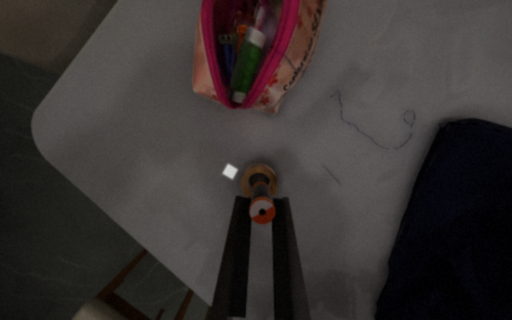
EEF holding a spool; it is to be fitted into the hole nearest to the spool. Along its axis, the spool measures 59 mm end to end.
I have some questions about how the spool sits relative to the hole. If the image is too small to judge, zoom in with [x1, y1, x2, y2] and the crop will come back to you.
[210, 150, 310, 250]
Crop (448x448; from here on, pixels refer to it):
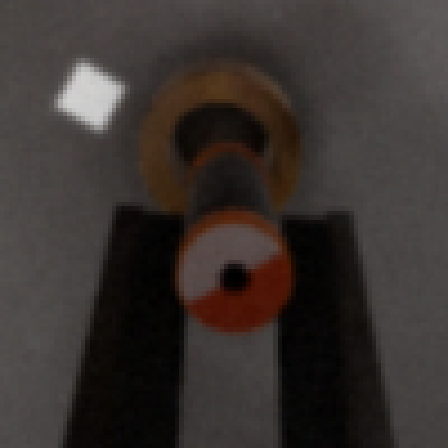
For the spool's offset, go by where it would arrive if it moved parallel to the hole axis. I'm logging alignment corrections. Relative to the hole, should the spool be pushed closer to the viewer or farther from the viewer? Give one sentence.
It should be pushed farther from the viewer.
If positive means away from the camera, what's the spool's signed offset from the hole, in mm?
-3 mm
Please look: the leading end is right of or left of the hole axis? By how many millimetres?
2 mm right
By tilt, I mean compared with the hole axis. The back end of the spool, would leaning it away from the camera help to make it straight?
Yes
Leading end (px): x=227, y=180
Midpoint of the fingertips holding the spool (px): x=232, y=252
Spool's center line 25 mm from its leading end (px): x=229, y=212
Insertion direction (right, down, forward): [0.04, -0.17, 0.99]
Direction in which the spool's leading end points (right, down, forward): [0.01, -0.07, 1.00]
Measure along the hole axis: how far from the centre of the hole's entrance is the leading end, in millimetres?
Can't tell exactly from this far: about 17 to 38 mm. A closer look would settle it.
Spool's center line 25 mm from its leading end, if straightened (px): x=226, y=224
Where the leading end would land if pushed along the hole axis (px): x=228, y=145
